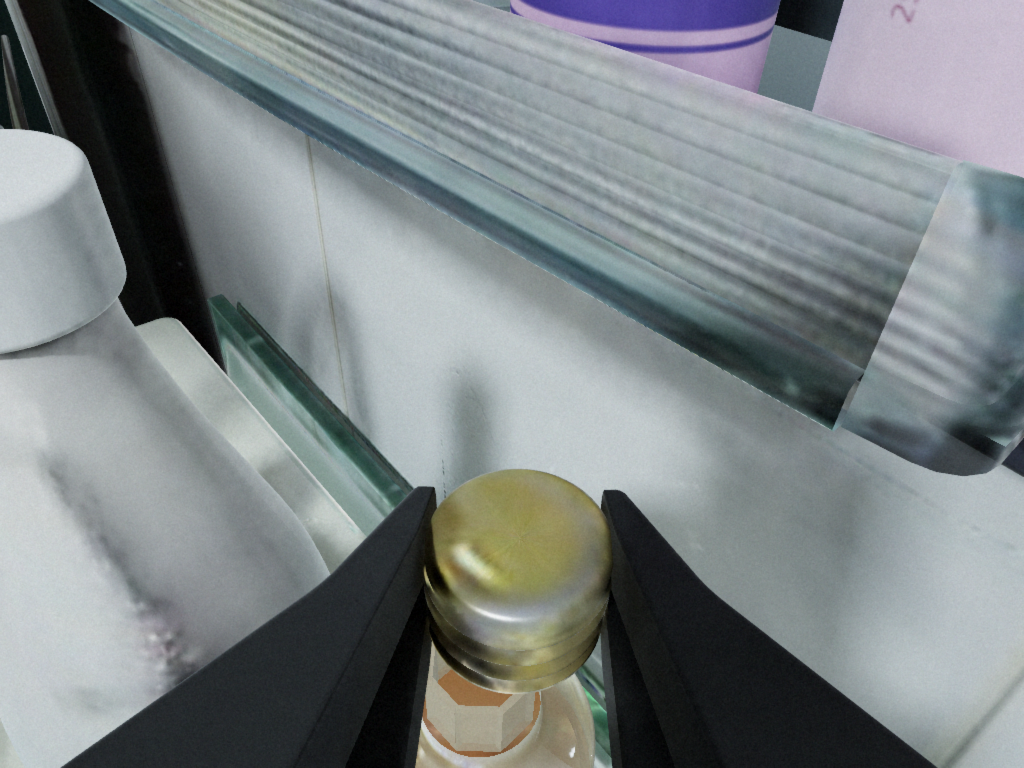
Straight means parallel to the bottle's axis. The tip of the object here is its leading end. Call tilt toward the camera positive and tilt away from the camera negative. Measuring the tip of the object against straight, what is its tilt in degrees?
-4°
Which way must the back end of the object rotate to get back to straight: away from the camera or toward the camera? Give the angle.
Away from the camera, 4°
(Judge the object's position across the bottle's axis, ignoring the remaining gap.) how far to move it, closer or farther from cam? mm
farther, 6.3 mm
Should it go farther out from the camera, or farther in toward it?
Farther out from the camera, 6.3 mm.
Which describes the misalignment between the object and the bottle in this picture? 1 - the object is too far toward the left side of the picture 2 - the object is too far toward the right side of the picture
2
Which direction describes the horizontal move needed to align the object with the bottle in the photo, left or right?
Left
